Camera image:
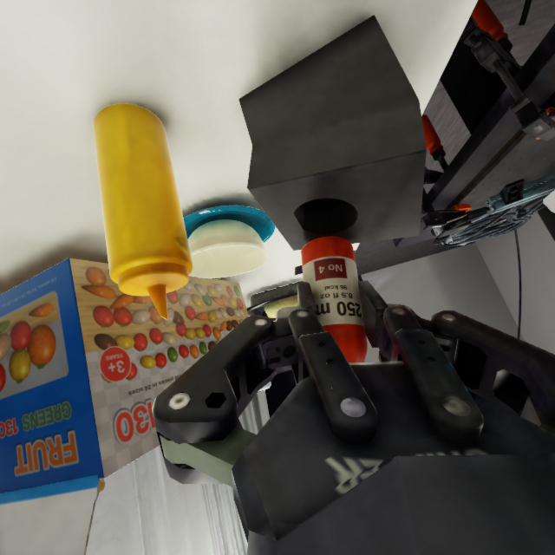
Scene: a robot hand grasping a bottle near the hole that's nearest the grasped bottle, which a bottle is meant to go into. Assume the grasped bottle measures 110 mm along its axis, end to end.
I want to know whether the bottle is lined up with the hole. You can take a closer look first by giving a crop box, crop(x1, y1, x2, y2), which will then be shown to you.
crop(200, 130, 440, 370)
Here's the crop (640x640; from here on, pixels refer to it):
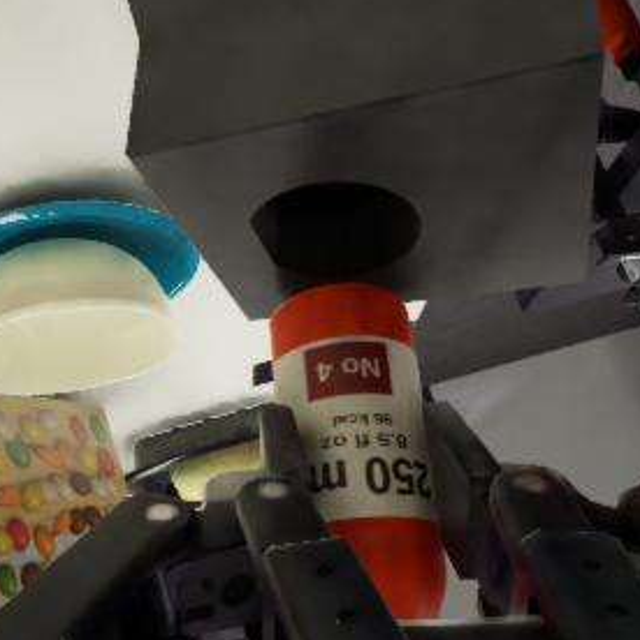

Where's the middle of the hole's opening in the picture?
(332, 234)

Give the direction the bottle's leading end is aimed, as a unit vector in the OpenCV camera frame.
[-0.04, -0.92, 0.40]

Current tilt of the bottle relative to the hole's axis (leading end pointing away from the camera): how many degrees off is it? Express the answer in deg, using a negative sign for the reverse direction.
1

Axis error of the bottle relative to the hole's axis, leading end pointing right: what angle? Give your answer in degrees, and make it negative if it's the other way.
-6

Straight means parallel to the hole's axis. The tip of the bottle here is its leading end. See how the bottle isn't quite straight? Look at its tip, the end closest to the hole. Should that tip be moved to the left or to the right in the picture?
Right

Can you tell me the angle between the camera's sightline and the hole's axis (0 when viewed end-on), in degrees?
57 degrees

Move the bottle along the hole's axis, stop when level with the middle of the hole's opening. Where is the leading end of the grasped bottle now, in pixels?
(335, 289)

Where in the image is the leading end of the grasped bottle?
(335, 313)

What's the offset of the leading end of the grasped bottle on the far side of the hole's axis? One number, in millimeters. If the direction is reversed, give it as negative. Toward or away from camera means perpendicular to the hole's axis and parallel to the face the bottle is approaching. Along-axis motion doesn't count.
24.1

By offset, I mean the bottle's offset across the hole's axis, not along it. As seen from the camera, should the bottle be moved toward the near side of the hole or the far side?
near

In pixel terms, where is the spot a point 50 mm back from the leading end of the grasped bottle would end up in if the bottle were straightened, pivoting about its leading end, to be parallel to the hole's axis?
(334, 522)
